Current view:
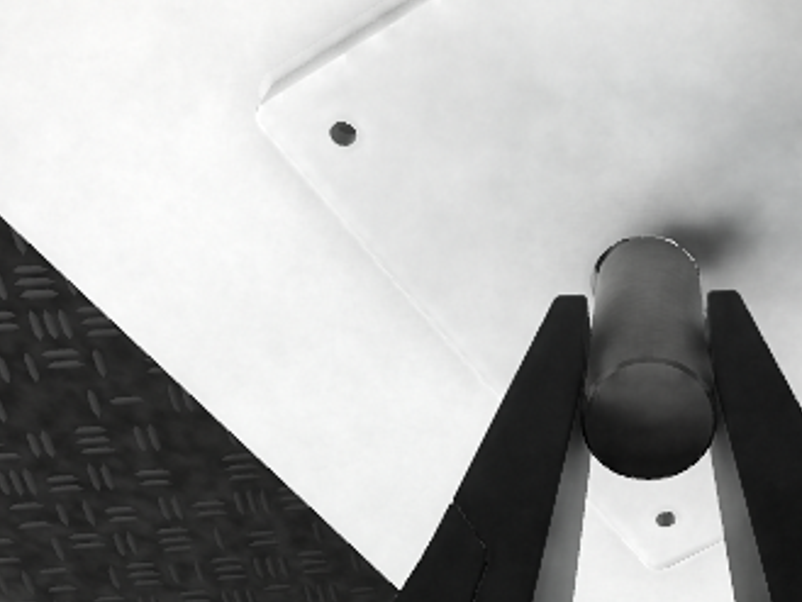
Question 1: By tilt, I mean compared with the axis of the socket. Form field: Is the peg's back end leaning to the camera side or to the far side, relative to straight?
The back end leans 12° to the camera side.
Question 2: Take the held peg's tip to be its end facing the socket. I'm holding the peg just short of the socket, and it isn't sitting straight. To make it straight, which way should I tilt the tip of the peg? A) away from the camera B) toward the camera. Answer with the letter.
B
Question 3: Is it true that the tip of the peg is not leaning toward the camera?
Yes
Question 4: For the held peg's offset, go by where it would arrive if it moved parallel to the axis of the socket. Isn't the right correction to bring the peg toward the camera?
No
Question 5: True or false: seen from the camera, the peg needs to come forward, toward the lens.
False
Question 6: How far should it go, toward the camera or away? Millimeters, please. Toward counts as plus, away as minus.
-3.6 mm
